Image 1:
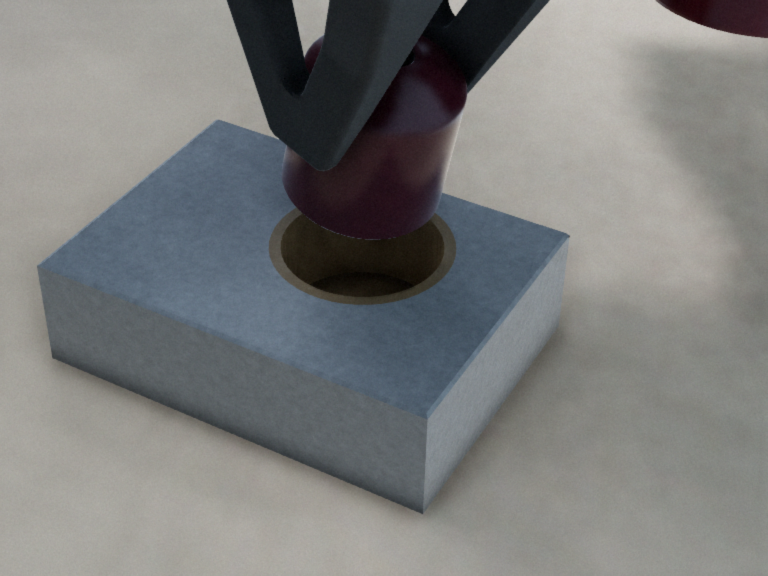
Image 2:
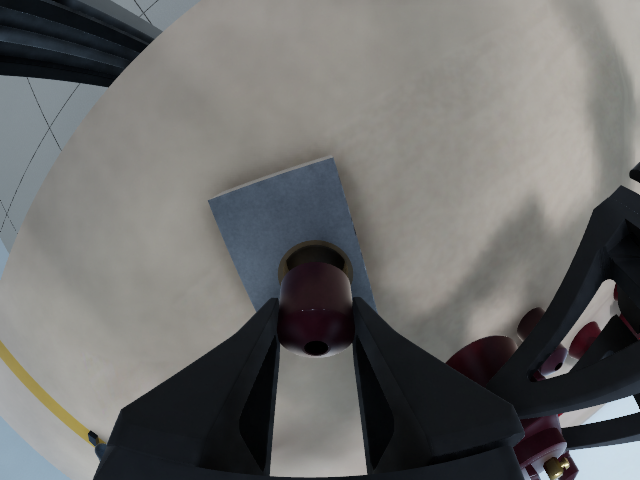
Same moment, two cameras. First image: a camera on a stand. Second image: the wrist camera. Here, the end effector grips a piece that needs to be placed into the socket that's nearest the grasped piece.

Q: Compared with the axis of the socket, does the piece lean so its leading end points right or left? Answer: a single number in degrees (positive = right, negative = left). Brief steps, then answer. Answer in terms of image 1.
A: Leading end at (361, 181)
10 mm back along its center line: (370, 143)
If it were straight, that would be at (361, 137)
The difference has a component of 8.7 px right
At about 5.45 px/mm, that's 8.7 / 5.45 = 1.6 mm
Its tail end leans asin(1.6 / 10) = 9° that way, so its leading end points left
Answer: -9

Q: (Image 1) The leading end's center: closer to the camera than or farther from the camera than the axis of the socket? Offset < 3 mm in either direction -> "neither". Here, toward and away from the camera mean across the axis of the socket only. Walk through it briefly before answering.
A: Image 1: leading end at (361, 181), socket at (362, 245)
Image 2: leading end at (315, 289), socket at (315, 275)
Let g be the gap along the axis, d the offset away from image 1's camera, and s the offset to the right in image 1
s ≈ -0.3 mm
In image 1 it looks 11.9 mm out along the axis: 0.8 g + 0.6 d = 11.9
In image 2 it looks 5.9 mm out along the axis: 0.44 g - 0.66 d + 0.61 s = 5.9
Solving: g = 14.5 mm, d = 0.5 mm
Answer: neither

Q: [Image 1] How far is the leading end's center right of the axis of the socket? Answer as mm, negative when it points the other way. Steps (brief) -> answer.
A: Leading end at (361, 181), socket at (362, 245)
Gap along the axis ≈ 14.6 mm
Pushed straight in, it lands at (360, 243)
Its miss has a component of 1.8 px left
Scale that way ≈ 5.14 px/mm
Offset = 1.8 / 5.14 = 0.4 mm
Answer: -0.4

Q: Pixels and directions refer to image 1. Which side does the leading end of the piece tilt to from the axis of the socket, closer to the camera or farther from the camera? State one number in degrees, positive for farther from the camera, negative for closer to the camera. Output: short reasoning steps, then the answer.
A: Leading end at (361, 181)
10 mm back along its center line: (370, 143)
If it were straight, that would be at (361, 137)
The difference has a component of 4.8 px closer to the camera
At about 2.97 px/mm, that's 4.8 / 2.97 = 1.6 mm
Its tail end leans asin(1.6 / 10) = 9° that way, so its leading end points farther from the camera
Answer: +9
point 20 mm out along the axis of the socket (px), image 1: (363, 159)
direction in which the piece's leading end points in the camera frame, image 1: [-0.18, 0.66, 0.73]
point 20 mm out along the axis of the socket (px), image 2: (315, 296)
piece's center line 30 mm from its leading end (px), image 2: (316, 344)
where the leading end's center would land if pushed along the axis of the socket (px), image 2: (315, 274)

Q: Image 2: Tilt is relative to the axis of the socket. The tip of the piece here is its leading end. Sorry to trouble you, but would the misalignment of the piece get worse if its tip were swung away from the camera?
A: No

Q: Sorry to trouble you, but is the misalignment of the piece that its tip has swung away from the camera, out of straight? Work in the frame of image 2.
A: No
